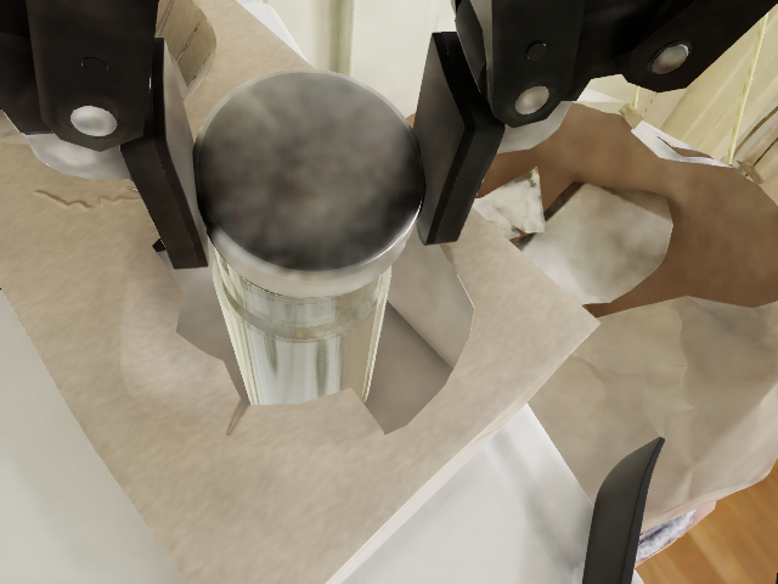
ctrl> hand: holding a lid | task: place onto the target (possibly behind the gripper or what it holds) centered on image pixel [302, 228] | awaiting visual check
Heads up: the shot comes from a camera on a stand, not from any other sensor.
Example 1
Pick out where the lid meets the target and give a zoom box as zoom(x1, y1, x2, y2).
zoom(140, 90, 480, 430)
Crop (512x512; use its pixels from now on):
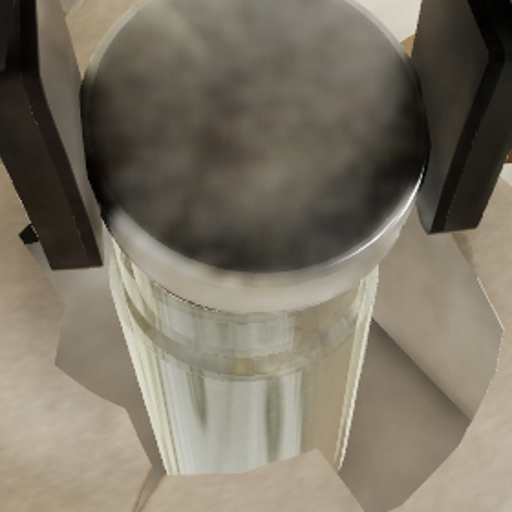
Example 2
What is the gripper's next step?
Tilt the lid's rear end 15° to the far side, pivoting on its lower end. Shift the lid 2 mm left and 1 mm to the near side. Then slide it straight on.
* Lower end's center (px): (257, 160)
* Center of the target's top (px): (244, 208)
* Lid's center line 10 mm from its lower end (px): (259, 126)
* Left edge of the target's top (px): (108, 211)
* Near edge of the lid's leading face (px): (262, 316)
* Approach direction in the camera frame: [-0.10, 0.51, 0.86]
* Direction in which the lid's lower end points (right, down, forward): [-0.15, 0.27, 0.95]
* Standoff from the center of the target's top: 10 mm
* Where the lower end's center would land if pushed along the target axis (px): (258, 204)
